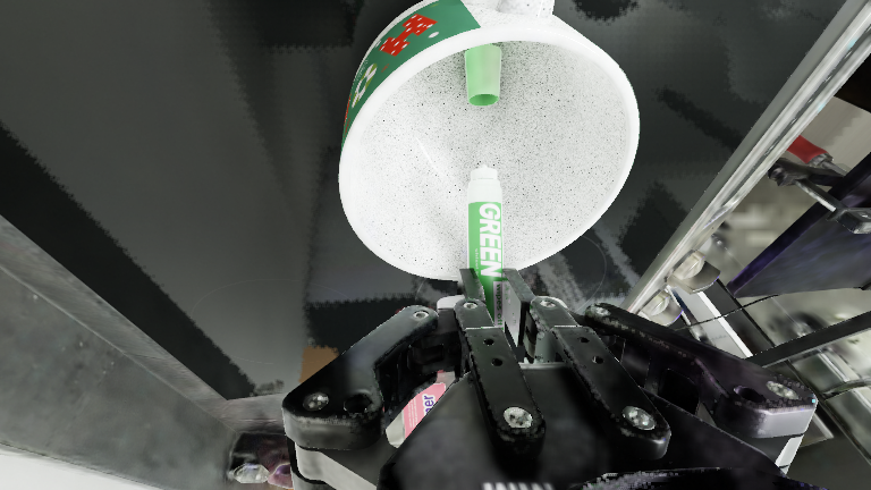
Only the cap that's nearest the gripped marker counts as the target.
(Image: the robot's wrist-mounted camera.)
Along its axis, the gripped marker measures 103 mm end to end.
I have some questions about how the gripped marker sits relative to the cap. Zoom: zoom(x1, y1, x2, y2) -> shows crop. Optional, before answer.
zoom(370, 60, 630, 320)
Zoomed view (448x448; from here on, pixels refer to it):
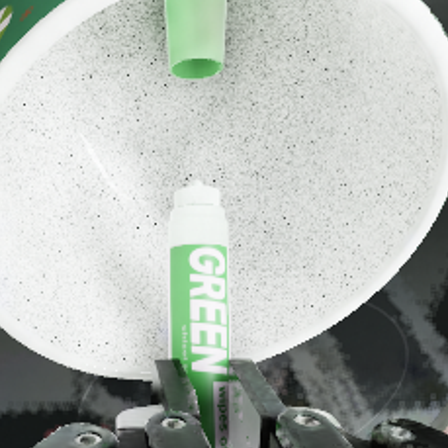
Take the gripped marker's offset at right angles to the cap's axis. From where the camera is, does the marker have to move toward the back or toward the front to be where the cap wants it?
front
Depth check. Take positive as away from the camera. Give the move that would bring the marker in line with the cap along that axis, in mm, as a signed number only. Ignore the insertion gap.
-4.8
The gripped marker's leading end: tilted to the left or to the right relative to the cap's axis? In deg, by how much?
left, 1 deg
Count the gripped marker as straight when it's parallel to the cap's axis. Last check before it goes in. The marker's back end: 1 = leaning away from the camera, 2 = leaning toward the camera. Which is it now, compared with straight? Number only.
2
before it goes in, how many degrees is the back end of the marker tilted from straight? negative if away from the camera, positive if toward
+5°
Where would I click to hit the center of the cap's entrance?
(195, 68)
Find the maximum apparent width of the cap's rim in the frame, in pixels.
50 px
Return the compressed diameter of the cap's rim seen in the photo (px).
20 px
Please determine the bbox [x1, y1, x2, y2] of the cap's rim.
[171, 58, 220, 78]
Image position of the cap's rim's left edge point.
(171, 70)
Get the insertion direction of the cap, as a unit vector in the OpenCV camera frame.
[0.00, -1.00, 0.00]
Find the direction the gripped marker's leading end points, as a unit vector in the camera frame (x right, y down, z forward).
[0.00, -1.00, 0.08]
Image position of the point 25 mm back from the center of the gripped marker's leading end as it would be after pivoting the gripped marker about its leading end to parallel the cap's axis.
(196, 263)
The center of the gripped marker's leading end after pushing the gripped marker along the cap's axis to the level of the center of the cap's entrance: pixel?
(196, 75)
